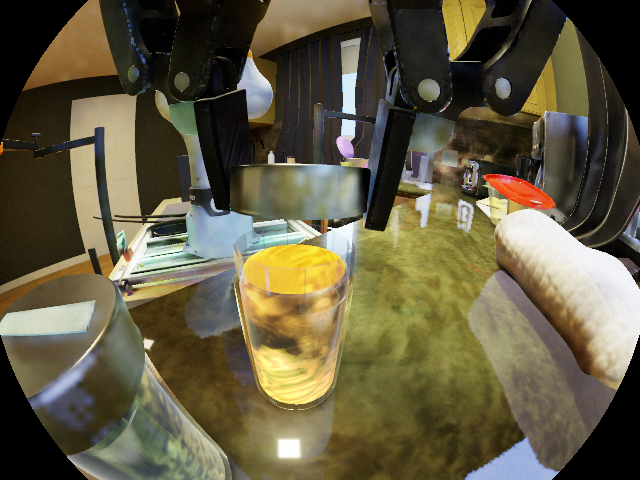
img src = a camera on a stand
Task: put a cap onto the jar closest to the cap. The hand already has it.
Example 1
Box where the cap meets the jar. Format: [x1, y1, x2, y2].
[190, 110, 440, 360]
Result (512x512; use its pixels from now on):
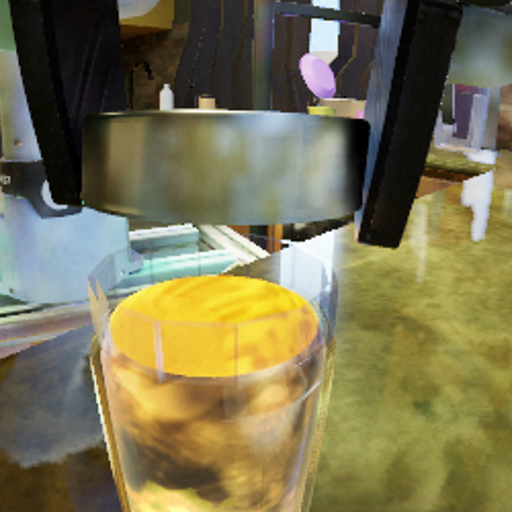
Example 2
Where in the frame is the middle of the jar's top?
(212, 267)
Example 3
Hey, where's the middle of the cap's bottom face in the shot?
(222, 193)
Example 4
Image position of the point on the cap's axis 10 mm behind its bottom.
(224, 130)
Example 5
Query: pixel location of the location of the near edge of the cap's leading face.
(225, 225)
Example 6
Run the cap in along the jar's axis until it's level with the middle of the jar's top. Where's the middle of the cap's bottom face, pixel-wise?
(222, 257)
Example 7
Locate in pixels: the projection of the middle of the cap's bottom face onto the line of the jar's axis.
(212, 198)
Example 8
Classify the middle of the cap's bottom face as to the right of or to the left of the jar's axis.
right
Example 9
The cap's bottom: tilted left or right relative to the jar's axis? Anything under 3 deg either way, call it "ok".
ok
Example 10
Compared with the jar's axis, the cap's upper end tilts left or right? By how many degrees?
1 deg right
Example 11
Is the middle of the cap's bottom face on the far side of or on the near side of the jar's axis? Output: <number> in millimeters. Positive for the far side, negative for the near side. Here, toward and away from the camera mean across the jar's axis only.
+4.4
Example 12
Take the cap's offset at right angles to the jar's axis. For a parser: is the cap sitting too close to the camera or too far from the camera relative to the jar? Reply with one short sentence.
It is too far from the camera.
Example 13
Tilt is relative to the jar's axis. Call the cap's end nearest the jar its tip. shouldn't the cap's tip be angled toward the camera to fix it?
no
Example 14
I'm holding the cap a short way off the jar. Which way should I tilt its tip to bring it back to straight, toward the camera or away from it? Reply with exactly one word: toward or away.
away
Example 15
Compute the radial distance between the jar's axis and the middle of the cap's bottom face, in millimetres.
4.7
